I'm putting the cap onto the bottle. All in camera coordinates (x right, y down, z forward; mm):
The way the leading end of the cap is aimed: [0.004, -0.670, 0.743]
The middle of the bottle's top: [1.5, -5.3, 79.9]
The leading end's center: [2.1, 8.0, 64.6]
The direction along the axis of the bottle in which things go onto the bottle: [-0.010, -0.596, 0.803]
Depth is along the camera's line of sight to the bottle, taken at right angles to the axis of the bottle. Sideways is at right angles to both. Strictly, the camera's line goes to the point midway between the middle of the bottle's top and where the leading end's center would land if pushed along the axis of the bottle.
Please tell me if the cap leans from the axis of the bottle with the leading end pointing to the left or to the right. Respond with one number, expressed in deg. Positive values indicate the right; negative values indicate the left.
1

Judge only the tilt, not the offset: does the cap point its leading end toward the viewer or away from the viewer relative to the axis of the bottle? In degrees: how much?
5° toward

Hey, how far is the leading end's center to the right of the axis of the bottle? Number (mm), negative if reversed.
0.3

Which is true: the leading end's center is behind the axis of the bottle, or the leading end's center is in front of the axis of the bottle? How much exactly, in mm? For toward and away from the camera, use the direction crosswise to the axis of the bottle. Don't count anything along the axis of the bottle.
1.6 mm behind
